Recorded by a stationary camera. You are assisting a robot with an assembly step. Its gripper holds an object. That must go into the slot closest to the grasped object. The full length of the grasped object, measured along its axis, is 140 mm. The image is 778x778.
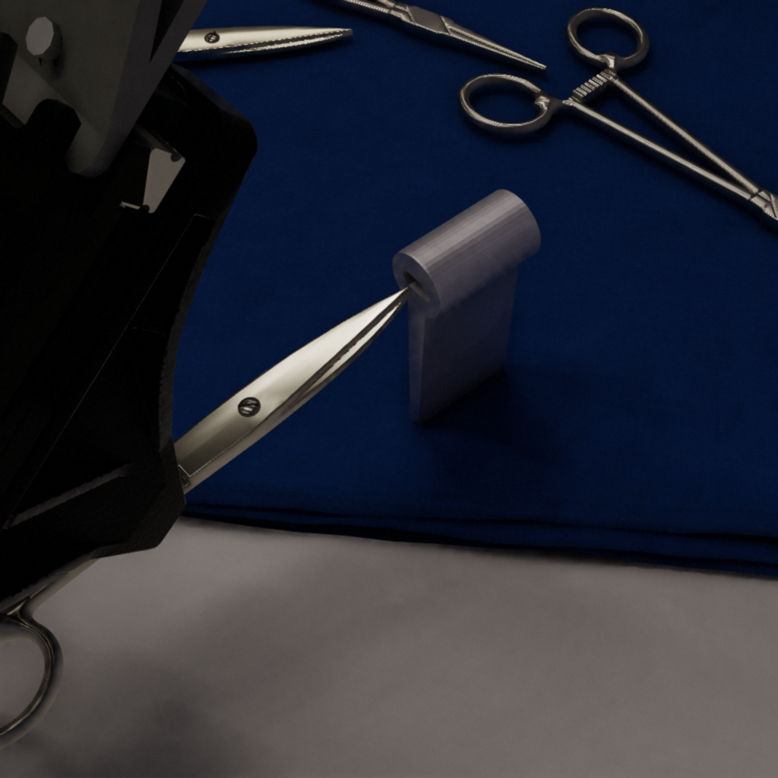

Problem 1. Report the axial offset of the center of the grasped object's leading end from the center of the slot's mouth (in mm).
1.7
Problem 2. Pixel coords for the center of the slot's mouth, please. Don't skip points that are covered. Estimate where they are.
[416, 285]
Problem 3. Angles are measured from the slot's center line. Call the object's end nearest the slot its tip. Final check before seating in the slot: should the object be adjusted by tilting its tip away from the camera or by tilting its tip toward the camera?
It should be adjusted by tilting its tip 7° away from the camera.
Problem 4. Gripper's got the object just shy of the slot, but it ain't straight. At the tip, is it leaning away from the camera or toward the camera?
Toward
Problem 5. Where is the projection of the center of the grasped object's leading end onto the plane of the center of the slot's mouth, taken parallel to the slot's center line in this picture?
[416, 286]
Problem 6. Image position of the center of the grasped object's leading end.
[410, 289]
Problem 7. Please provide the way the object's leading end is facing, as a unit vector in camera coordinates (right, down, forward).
[0.76, -0.60, 0.25]
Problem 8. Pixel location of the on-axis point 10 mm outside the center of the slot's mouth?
[382, 307]
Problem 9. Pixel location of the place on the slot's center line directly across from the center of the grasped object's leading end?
[410, 289]
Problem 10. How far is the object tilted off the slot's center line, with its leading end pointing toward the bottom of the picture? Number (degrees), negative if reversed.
-5
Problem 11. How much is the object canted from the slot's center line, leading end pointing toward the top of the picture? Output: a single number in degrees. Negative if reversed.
5
